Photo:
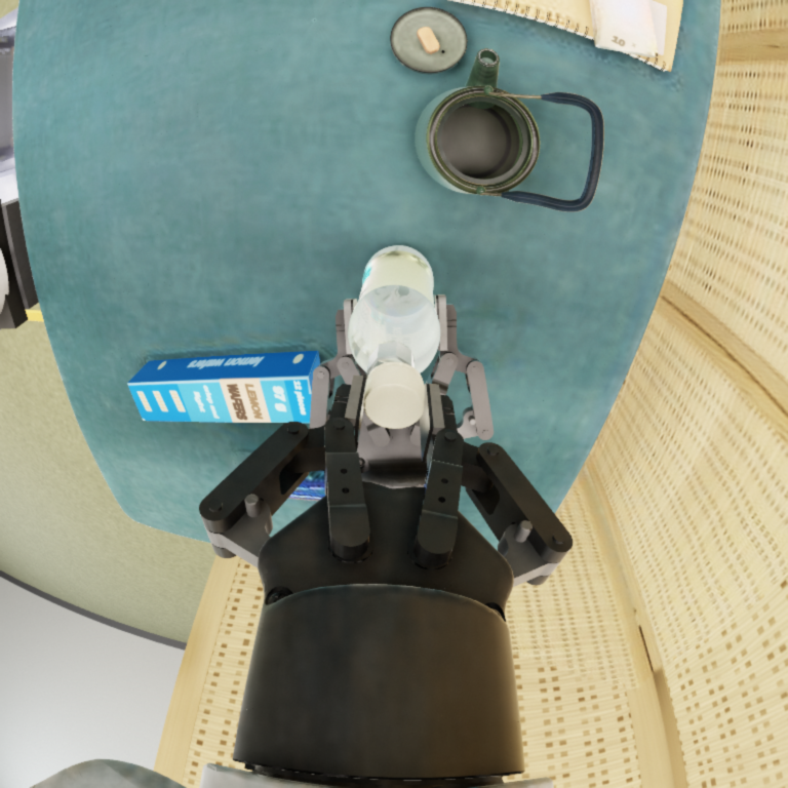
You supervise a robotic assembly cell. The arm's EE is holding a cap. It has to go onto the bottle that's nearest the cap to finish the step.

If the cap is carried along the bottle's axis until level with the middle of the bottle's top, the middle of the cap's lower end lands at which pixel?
(395, 381)

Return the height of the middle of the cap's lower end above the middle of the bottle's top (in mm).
2.6

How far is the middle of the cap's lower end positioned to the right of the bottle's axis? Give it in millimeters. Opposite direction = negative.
2.5

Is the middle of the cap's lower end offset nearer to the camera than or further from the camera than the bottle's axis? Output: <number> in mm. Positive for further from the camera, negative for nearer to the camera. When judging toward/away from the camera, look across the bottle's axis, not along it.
3.5

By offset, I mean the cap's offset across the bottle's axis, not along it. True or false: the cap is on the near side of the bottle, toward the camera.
False

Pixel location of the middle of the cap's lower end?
(395, 384)

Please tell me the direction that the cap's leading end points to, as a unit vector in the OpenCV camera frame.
[0.04, -0.65, 0.76]

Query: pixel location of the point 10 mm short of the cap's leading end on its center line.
(394, 396)

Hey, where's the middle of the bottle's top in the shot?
(390, 375)

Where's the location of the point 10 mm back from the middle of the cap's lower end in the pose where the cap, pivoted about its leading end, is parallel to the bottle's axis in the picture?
(394, 395)

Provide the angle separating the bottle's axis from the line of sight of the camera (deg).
32.6
